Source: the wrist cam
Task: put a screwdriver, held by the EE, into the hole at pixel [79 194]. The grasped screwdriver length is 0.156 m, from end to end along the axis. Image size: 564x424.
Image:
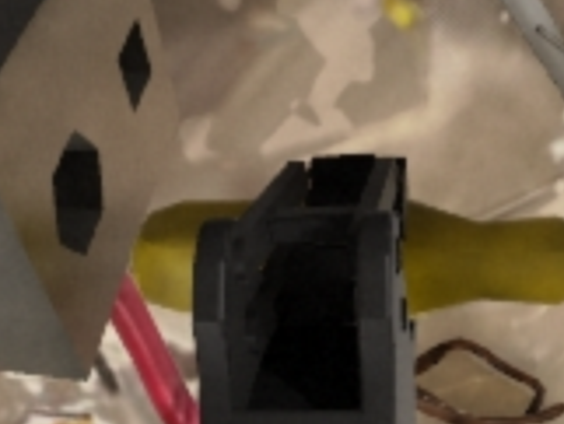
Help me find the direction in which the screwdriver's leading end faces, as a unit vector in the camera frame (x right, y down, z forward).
[-0.94, 0.00, 0.35]
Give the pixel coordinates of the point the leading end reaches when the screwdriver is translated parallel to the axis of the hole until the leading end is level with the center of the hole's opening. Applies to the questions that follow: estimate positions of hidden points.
(98, 257)
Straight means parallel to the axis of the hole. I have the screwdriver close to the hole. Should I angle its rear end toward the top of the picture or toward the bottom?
Bottom
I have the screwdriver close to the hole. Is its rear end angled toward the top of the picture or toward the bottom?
Top
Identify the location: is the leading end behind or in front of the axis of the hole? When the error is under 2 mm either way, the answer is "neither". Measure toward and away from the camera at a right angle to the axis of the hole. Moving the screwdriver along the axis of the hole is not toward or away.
Behind
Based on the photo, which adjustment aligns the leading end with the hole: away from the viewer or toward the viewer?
Toward
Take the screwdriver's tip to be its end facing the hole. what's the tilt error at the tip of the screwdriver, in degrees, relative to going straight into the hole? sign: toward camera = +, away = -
-4°
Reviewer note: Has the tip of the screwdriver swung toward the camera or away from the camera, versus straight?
The tip has swung 4° away from the camera.
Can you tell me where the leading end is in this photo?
(141, 260)
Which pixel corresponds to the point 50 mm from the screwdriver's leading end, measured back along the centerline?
(363, 262)
